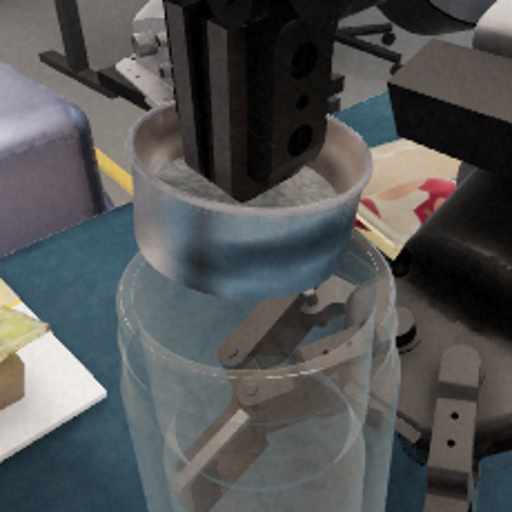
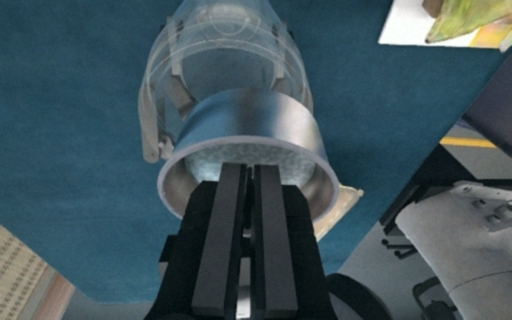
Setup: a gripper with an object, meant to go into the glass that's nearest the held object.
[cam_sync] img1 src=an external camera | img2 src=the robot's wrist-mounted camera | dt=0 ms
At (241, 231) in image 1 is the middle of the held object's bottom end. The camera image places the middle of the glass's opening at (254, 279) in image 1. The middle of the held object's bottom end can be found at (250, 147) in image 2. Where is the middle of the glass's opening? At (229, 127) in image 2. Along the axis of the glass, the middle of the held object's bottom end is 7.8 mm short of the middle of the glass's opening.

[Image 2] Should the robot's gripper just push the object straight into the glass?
Not yet. Tilt the object's back end 6° right and 6° toward the camera, pivoting on its leading end. Shift the object 7.2 mm left and 3.5 mm toward the camera. Then push it straight in.
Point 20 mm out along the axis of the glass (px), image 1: (250, 202)
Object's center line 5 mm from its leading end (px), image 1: (243, 212)
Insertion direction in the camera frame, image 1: [0.05, 0.81, 0.59]
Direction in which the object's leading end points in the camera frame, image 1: [-0.09, 0.81, 0.58]
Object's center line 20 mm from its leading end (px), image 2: (248, 196)
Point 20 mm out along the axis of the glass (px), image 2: (229, 165)
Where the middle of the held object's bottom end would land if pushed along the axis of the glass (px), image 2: (249, 133)
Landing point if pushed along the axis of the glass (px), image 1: (243, 258)

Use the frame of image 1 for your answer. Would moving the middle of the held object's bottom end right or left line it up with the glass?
Right

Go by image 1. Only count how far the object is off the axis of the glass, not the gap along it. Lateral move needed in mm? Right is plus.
2.3 mm
